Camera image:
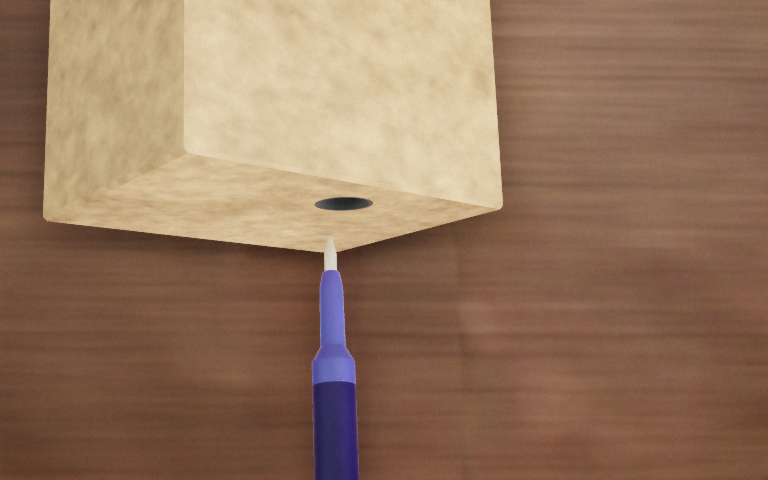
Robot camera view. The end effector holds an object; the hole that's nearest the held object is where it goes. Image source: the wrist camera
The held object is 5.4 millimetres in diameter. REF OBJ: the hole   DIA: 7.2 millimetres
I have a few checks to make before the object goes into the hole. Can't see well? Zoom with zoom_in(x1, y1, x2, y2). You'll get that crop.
zoom_in(110, 110, 460, 460)
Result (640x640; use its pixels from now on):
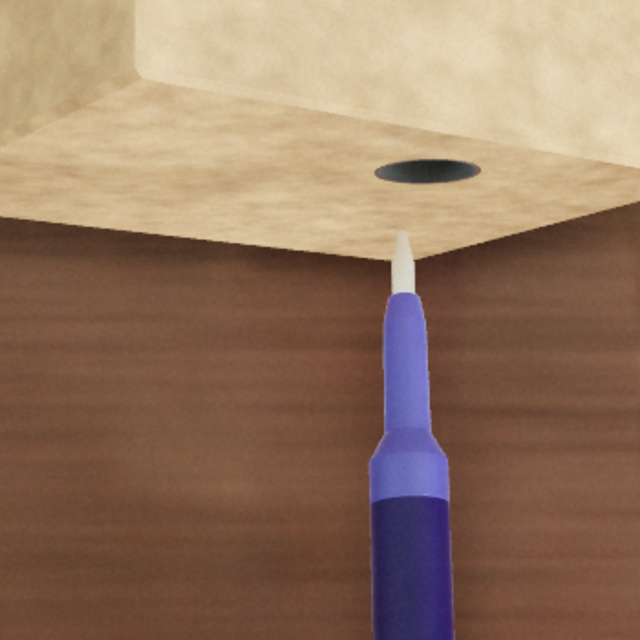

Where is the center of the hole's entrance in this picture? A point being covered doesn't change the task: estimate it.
(427, 171)

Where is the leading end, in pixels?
(402, 231)

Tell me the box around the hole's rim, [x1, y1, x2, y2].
[379, 160, 475, 182]

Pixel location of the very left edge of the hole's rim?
(379, 173)

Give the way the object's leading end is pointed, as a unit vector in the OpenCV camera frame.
[-0.05, -0.93, 0.38]

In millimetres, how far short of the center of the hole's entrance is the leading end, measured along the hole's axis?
5.0 mm

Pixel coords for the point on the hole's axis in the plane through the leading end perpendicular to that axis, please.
(429, 238)

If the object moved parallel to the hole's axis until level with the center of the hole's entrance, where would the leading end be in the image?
(400, 163)

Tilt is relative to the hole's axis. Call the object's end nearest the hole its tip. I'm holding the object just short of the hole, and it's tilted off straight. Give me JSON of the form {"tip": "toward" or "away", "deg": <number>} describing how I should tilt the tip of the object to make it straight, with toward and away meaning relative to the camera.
{"tip": "toward", "deg": 11}

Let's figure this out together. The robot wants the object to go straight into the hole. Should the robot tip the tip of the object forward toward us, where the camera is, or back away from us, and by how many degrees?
Forward toward us, 11 degrees.

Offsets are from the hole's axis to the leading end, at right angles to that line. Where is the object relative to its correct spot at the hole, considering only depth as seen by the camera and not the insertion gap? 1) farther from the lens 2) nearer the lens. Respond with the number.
2

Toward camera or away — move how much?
2.7 mm away from the camera.

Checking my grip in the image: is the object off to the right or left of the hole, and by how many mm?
Left, 2.0 mm

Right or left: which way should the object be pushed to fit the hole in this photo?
It should be pushed to the right.

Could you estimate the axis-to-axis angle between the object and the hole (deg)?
11°

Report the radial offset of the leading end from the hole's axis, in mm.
3.4 mm
